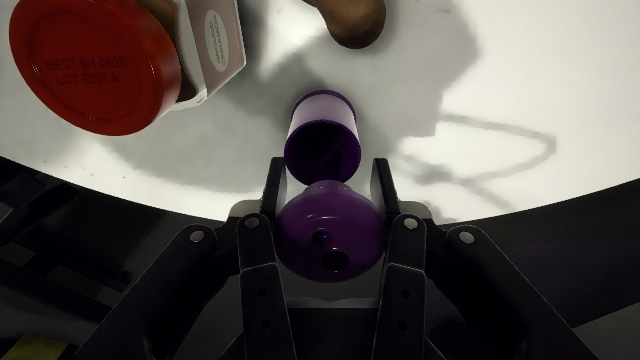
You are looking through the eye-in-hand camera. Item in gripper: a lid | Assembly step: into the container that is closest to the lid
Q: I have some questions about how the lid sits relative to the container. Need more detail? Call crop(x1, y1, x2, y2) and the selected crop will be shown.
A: crop(230, 90, 430, 290)
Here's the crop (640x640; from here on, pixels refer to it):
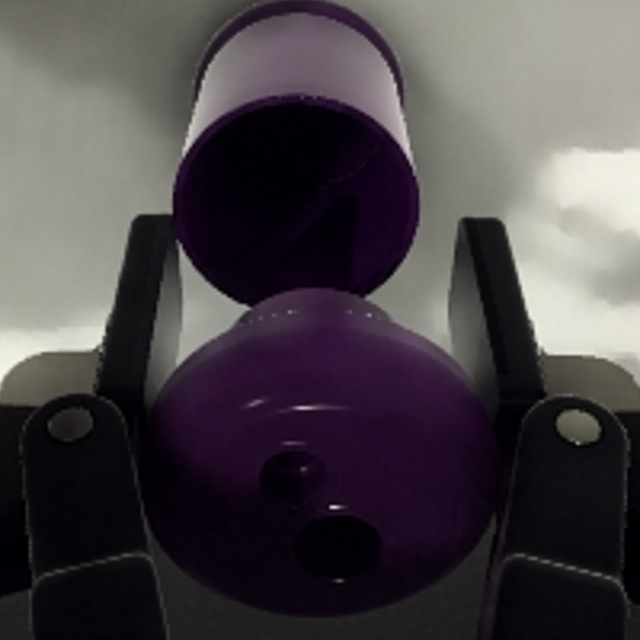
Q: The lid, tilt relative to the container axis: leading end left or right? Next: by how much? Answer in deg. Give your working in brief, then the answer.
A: Leading end at (314, 371)
30 mm back along its center line: (320, 519)
If it were straight, that would be at (315, 519)
The difference has a component of 4.8 px right
At about 8.23 px/mm, that's 4.8 / 8.23 = 0.6 mm
Its rear end leans asin(0.6 / 30) = 1° that way, so its leading end points left
Answer: Left, 1°
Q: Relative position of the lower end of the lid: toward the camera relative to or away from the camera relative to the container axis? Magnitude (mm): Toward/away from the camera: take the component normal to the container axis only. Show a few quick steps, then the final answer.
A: Leading end at (314, 371), container at (295, 212)
Gap along the axis ≈ 32.7 mm
Pushed straight in, it lands at (313, 260)
Its miss has a component of 47.8 px away from the camera
Scale that way ≈ 5.03 px/mm
Offset = 47.8 / 5.03 = 9.5 mm
Answer: Away, 9.5 mm
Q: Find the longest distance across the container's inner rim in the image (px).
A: 229 px
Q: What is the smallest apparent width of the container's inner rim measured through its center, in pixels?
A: 204 px
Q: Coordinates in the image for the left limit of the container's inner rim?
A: (180, 211)
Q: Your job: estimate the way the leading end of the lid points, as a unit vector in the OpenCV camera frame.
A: [0.00, -0.53, 0.85]
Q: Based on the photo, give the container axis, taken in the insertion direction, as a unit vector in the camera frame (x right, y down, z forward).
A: [0.02, -0.53, 0.85]
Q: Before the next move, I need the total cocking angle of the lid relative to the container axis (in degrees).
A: 1°
